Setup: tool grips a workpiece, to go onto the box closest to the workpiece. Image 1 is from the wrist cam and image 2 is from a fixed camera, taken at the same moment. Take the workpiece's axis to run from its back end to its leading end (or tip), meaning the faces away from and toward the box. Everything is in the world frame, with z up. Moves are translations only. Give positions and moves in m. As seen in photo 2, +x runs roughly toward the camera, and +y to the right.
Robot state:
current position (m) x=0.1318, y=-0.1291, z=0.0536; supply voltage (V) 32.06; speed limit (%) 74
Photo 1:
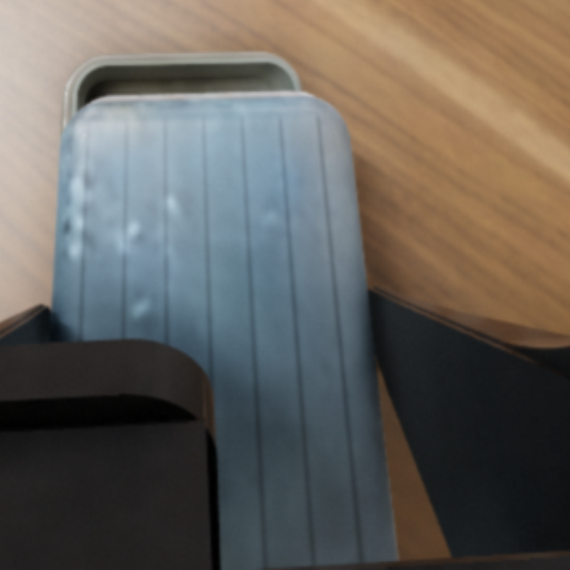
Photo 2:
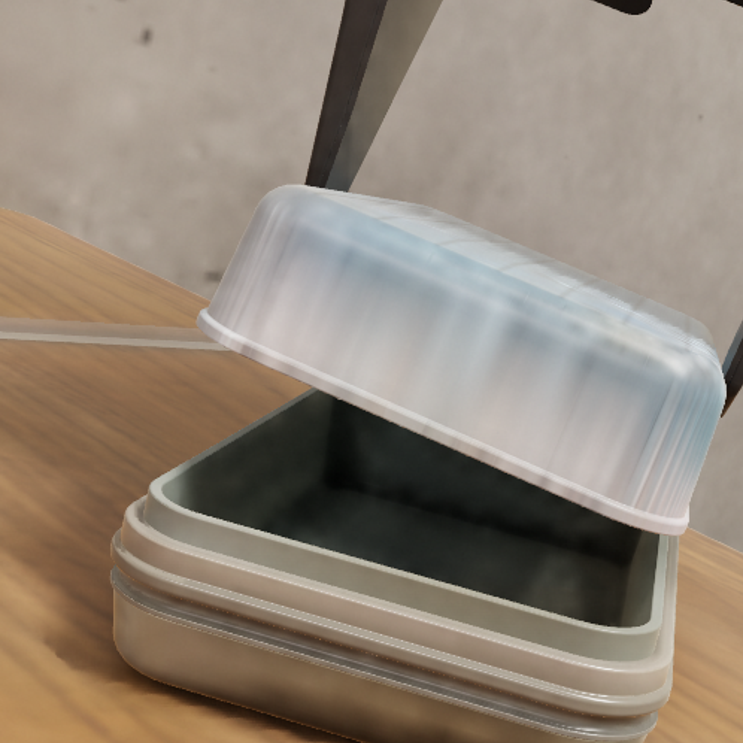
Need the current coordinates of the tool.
x=0.1318, y=-0.1291, z=0.0536
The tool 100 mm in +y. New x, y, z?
x=0.1318, y=-0.0291, z=0.0536
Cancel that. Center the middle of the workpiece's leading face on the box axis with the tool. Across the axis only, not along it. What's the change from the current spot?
x=0.0144, y=-0.0028, z=0.0000
